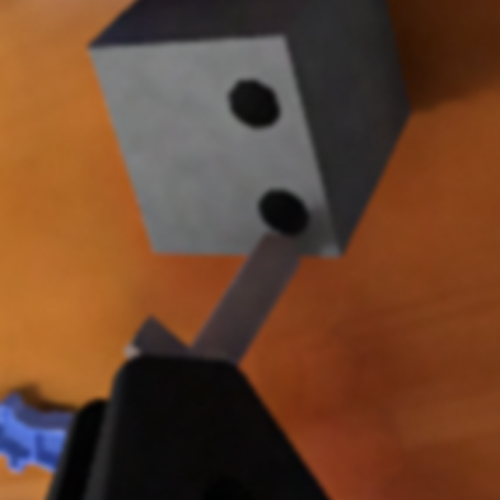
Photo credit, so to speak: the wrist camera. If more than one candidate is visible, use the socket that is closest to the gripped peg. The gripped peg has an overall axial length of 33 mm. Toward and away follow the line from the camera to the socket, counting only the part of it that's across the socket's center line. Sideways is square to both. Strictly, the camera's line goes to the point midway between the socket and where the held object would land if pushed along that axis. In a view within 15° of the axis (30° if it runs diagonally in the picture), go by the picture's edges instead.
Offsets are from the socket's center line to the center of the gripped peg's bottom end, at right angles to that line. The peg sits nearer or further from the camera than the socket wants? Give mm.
Further, 3.3 mm.
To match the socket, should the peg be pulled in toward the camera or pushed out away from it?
Pulled in
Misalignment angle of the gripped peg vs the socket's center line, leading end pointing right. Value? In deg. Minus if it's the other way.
2
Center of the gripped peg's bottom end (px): (279, 251)
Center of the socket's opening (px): (283, 212)
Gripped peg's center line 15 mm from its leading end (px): (234, 322)
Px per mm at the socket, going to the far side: 5.6
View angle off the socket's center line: 41°
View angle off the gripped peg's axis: 44°
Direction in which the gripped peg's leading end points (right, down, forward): [0.38, -0.38, 0.85]
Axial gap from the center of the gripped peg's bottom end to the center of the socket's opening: 3.4 mm
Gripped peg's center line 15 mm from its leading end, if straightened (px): (238, 324)
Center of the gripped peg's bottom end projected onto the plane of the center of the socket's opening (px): (288, 236)
